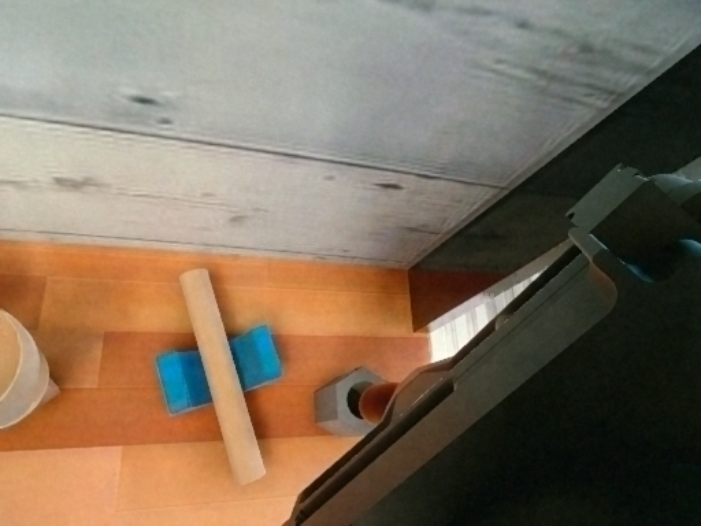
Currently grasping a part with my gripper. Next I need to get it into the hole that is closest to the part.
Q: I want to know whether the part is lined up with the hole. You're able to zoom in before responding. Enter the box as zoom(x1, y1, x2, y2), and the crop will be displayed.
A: zoom(290, 350, 430, 490)
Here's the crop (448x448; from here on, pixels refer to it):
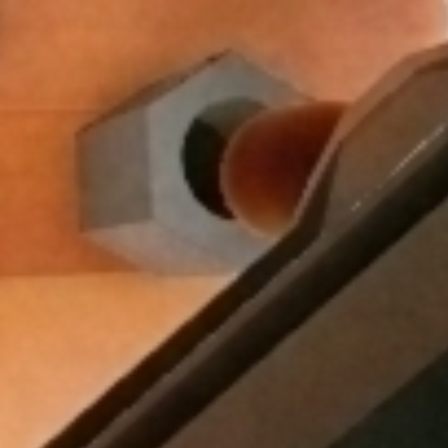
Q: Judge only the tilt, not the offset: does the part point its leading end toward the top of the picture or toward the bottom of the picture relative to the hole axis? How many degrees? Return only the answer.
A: Up, 2°
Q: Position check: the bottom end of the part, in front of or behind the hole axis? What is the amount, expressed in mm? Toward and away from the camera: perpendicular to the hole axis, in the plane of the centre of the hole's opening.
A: In front, 5 mm
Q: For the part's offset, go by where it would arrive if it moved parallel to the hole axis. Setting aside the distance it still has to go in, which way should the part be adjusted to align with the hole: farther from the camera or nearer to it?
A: Farther
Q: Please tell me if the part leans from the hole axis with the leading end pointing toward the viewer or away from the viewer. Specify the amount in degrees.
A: Away, 2°
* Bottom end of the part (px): [273, 175]
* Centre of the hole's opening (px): [238, 158]
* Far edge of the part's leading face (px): [326, 163]
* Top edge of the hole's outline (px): [225, 97]
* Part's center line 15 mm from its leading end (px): [310, 171]
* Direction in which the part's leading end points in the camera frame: [-0.29, 0.31, 0.91]
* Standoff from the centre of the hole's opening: 26 mm
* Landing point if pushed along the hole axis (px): [215, 187]
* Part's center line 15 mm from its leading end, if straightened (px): [313, 167]
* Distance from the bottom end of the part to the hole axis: 6 mm
